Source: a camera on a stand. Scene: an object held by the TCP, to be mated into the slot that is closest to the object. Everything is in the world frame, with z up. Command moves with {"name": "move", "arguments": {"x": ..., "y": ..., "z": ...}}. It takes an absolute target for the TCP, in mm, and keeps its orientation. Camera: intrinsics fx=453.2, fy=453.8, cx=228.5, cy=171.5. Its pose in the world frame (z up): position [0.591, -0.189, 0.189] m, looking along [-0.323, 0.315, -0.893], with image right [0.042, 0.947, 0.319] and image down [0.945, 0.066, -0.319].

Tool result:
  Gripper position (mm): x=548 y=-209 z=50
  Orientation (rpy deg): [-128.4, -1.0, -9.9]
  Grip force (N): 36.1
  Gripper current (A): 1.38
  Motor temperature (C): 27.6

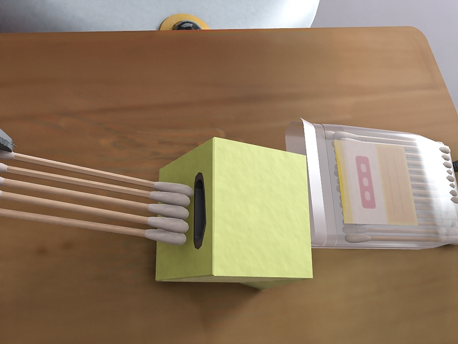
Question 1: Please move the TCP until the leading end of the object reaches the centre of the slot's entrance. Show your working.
Now at x=548 y=-209 z=50
Move by x=-2 y=3 z=1
x: 548 - 2 = 546
y: -209 + 3 = -206
z: 50 + 1 = 51
Answer: {"name": "move", "arguments": {"x": 546, "y": -206, "z": 51}}

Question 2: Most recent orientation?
[-128.4, -1.0, -9.9]
